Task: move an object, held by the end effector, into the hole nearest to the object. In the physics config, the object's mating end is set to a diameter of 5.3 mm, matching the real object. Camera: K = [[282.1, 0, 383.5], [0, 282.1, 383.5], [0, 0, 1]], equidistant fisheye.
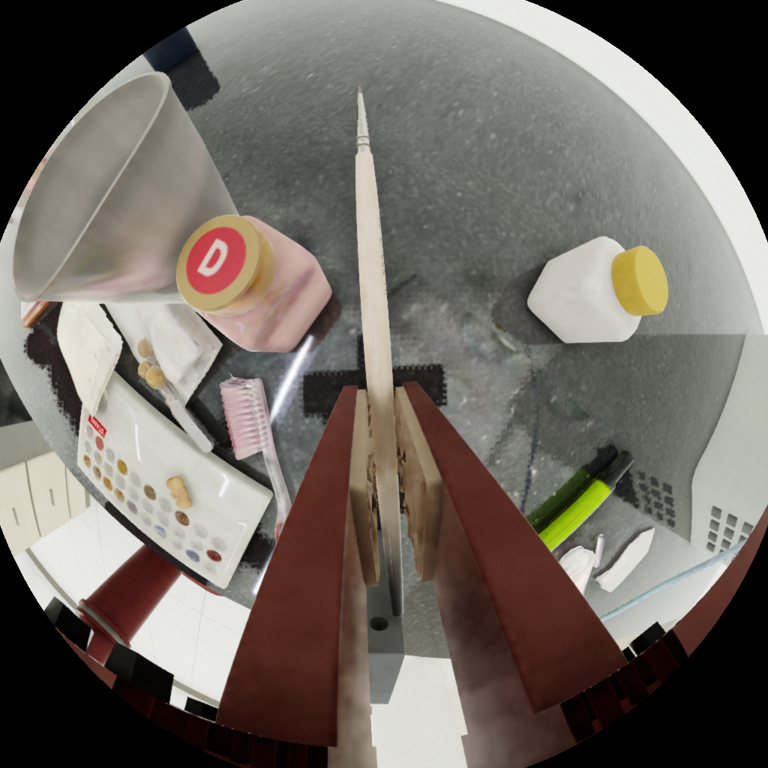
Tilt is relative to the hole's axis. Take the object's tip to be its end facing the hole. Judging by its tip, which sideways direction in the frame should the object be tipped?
Left
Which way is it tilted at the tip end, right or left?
right
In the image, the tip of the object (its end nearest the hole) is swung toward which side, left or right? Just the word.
right
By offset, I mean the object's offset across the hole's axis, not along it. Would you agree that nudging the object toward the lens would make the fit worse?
No
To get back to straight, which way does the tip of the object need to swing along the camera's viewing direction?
Toward the camera
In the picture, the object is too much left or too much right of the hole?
Too much right
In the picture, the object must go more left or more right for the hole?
More left
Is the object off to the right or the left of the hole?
It's off to the right.
